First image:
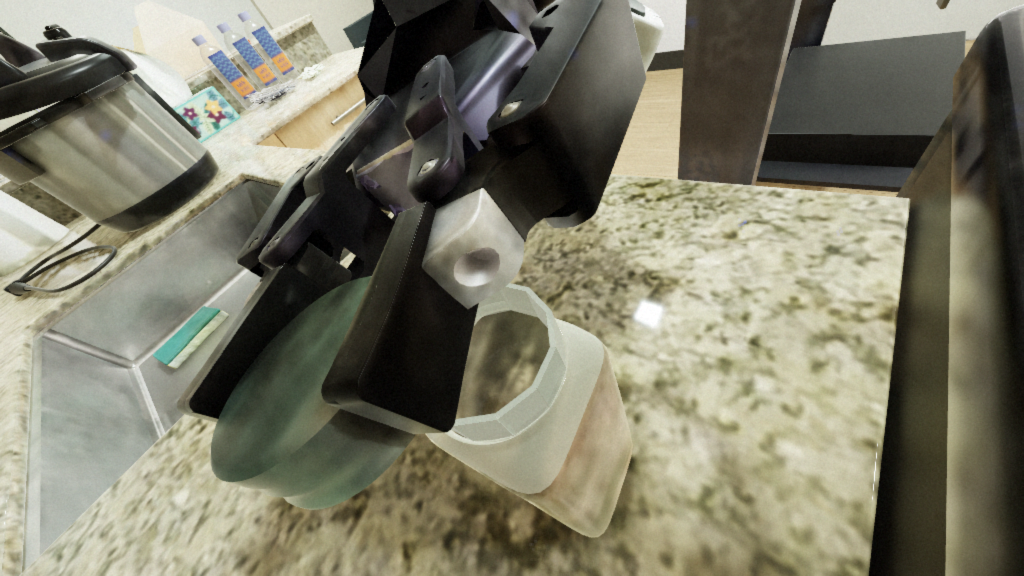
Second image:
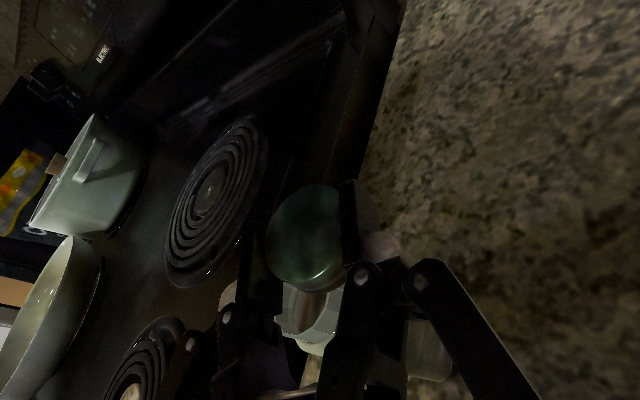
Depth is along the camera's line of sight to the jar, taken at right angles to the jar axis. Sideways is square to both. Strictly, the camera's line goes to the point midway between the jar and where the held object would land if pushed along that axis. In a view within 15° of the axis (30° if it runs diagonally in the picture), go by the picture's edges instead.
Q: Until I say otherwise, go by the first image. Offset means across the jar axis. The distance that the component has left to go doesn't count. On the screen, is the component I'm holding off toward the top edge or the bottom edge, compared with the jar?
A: bottom
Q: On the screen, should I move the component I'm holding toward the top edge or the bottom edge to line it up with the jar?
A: top
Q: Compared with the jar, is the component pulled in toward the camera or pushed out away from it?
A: Pushed out
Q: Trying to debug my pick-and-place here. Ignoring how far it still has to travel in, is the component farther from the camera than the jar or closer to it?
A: Farther
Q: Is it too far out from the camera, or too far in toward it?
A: Too far out from the camera, 10.3 mm.
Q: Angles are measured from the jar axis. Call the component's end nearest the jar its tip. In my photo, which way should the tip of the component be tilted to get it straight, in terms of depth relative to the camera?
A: Away from the camera
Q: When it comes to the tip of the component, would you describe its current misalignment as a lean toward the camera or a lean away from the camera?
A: Toward
